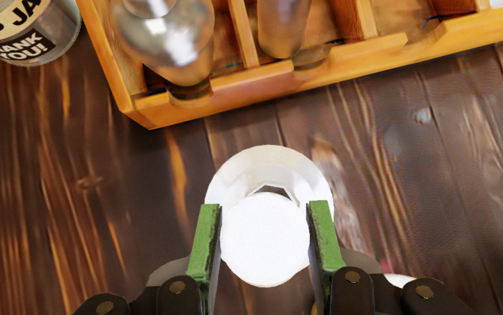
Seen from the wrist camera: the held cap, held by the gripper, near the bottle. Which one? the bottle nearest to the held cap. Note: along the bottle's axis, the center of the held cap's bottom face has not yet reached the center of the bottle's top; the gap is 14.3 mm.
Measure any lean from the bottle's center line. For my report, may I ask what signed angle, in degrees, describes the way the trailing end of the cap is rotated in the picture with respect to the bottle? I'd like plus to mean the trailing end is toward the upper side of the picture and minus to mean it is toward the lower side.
+13°

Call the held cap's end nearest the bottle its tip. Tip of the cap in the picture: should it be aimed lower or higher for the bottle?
higher

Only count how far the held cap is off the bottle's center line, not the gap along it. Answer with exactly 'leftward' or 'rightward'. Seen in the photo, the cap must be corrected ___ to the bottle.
rightward

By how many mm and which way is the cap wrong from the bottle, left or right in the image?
2 mm left

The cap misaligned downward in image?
Yes

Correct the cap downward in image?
No
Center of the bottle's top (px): (270, 209)
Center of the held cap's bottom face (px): (265, 243)
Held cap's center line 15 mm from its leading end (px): (265, 237)
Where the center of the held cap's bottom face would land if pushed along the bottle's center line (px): (265, 240)
